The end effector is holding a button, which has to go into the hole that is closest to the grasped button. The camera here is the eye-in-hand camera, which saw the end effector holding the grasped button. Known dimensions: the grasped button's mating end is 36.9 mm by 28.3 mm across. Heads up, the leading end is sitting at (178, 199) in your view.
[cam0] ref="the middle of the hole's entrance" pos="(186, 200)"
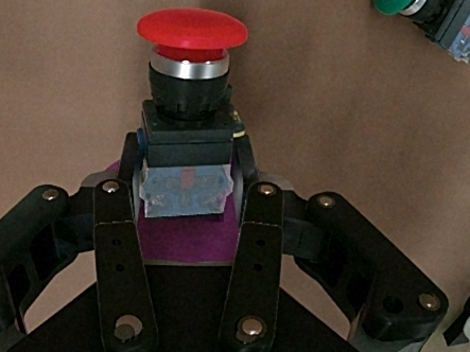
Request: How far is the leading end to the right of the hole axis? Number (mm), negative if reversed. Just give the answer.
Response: -3.9
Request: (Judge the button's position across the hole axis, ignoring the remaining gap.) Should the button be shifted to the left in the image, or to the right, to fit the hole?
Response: It should be shifted to the right.
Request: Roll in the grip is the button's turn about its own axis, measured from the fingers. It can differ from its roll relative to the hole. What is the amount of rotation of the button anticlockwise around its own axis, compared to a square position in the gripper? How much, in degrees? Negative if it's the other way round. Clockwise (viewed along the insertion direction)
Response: 11
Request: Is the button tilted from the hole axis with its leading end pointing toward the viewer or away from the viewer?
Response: toward
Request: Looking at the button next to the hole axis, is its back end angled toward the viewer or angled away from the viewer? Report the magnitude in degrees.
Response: away, 4 degrees
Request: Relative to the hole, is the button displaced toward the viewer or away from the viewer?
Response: Toward the viewer
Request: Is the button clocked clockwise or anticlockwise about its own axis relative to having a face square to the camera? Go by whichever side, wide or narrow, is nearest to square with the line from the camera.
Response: anticlockwise
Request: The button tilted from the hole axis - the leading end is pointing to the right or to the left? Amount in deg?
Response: right, 1 degree
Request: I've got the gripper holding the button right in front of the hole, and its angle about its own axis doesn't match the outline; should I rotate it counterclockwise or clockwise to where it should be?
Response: Rotate it 11° clockwise.
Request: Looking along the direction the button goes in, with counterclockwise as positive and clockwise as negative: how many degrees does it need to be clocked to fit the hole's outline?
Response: -11°
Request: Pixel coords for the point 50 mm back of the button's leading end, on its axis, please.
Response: (187, 92)
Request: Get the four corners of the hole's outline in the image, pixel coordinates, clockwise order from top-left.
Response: (152, 179), (221, 184), (224, 222), (148, 217)
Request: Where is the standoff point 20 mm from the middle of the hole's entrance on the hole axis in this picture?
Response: (189, 171)
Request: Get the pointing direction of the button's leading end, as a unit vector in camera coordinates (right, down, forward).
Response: [-0.06, 0.89, 0.44]
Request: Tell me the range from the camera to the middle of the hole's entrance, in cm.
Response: 22.6 cm
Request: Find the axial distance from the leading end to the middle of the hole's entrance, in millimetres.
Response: 30.0 mm
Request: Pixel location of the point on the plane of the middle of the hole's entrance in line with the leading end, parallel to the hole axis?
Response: (174, 244)
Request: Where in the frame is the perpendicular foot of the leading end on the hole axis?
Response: (191, 155)
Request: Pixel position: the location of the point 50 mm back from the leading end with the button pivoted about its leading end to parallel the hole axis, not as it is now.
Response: (187, 97)
